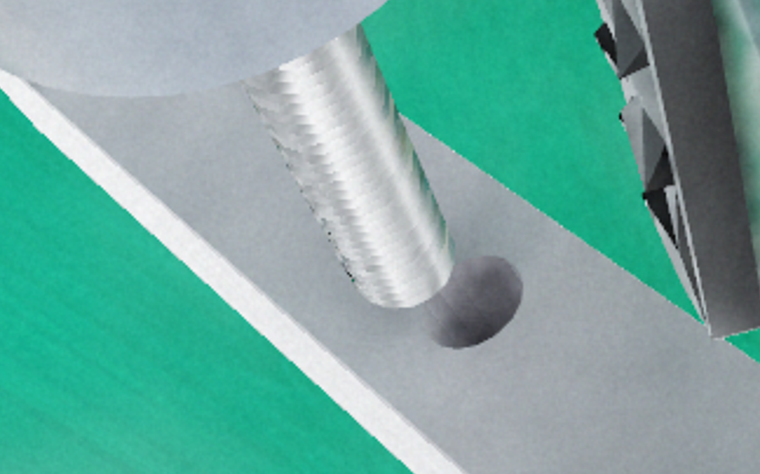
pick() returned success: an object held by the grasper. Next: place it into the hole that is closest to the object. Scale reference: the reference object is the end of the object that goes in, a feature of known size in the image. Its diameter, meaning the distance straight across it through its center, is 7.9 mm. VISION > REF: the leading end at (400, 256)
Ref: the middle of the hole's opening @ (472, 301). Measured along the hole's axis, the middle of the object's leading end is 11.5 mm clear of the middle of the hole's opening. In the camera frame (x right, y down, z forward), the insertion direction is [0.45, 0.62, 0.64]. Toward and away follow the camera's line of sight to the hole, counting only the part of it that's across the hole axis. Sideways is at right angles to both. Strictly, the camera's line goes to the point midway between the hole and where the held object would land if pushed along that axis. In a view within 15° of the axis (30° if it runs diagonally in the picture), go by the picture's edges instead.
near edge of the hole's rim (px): (497, 334)
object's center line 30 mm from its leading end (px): (310, 71)
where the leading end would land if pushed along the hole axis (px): (468, 342)
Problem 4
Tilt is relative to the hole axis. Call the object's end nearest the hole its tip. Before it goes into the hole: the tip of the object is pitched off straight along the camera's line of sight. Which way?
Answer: Away from the lens
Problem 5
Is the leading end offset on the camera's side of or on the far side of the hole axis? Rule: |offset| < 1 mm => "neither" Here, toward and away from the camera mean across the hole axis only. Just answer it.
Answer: camera's side
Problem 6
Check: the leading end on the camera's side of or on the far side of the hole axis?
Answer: camera's side
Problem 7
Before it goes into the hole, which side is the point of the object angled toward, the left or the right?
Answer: It's angled toward the left.
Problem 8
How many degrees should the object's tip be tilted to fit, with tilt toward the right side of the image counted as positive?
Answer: 5.1°
